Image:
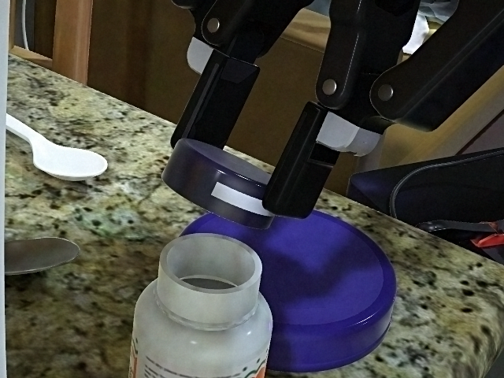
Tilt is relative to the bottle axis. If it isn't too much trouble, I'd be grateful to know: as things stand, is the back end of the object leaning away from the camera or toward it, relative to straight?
Away

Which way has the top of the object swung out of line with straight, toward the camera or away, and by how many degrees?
Away from the camera, 21°

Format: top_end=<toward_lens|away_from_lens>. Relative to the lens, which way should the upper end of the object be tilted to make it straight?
top_end=toward_lens

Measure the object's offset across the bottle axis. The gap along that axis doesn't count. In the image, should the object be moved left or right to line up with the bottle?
Right

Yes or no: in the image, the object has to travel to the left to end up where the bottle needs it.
No

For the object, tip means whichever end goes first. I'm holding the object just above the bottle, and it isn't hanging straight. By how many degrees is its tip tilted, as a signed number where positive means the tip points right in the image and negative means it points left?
-18°

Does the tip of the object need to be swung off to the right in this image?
Yes.

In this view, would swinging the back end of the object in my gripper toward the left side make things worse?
No

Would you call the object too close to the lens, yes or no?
Yes
